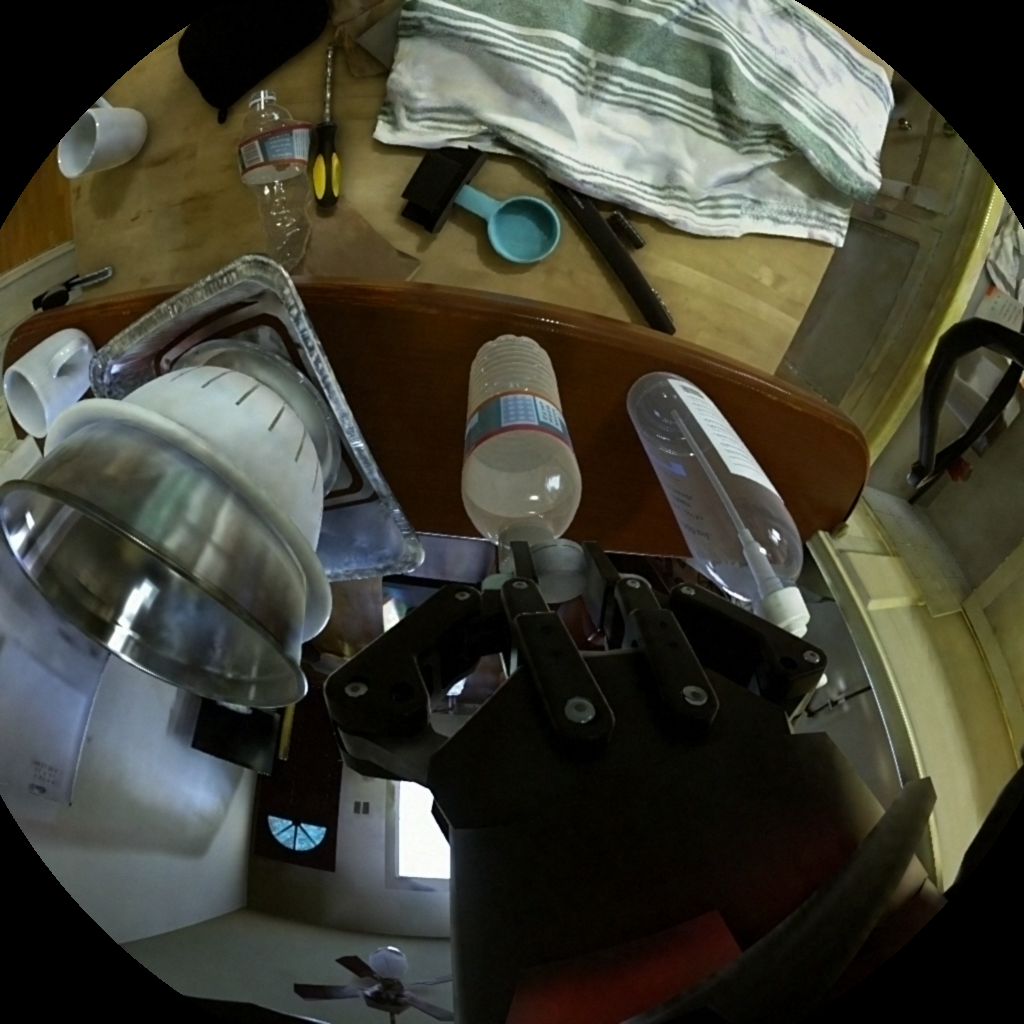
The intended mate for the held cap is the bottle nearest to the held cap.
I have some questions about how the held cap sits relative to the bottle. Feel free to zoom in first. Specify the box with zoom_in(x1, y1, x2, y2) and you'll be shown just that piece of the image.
zoom_in(450, 440, 660, 650)
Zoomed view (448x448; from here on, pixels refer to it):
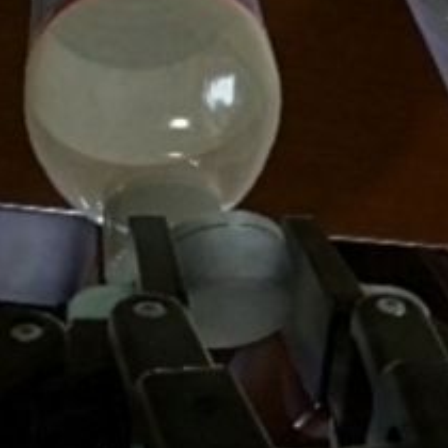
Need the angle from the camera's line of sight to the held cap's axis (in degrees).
53
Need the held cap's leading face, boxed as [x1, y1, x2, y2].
[153, 208, 284, 289]
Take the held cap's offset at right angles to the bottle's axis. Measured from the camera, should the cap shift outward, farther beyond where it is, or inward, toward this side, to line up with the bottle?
Outward
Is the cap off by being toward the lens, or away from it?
Toward the lens, 7 mm.
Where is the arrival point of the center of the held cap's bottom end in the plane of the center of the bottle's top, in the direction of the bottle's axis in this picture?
(218, 244)
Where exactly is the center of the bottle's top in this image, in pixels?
(167, 271)
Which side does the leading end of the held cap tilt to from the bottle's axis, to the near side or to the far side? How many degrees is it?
1° to the far side
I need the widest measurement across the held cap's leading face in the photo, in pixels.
133
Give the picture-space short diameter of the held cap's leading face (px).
79
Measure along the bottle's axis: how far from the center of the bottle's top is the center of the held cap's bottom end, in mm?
2 mm
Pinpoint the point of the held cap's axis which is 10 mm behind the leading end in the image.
(226, 292)
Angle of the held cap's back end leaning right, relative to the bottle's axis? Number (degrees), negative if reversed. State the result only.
1
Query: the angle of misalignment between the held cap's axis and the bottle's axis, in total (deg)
1
